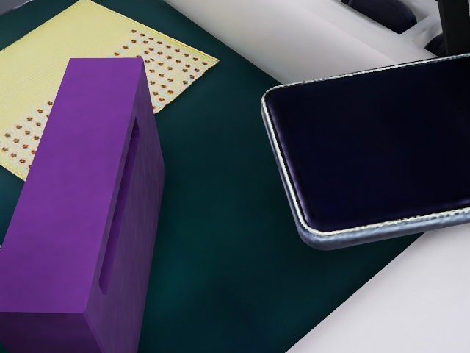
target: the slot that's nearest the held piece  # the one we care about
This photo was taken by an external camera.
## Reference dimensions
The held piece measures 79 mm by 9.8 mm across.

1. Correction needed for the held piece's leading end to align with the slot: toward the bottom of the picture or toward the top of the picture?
down
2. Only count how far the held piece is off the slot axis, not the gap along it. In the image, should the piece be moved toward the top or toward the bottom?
Bottom
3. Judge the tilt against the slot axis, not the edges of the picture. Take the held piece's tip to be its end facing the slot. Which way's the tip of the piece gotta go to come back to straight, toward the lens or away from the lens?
Away
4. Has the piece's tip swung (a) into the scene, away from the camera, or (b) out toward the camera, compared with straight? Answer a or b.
b
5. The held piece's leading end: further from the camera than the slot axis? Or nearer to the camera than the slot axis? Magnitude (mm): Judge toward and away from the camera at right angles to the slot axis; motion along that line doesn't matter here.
further, 2.0 mm
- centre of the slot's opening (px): (122, 198)
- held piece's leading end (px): (278, 164)
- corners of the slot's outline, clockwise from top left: (135, 115), (140, 133), (105, 300), (98, 283)
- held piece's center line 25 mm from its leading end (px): (343, 152)
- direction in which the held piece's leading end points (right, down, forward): [-0.98, 0.18, -0.06]
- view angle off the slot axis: 76°
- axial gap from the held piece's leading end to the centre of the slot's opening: 59.0 mm
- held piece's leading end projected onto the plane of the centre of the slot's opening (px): (123, 164)
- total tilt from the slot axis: 13°
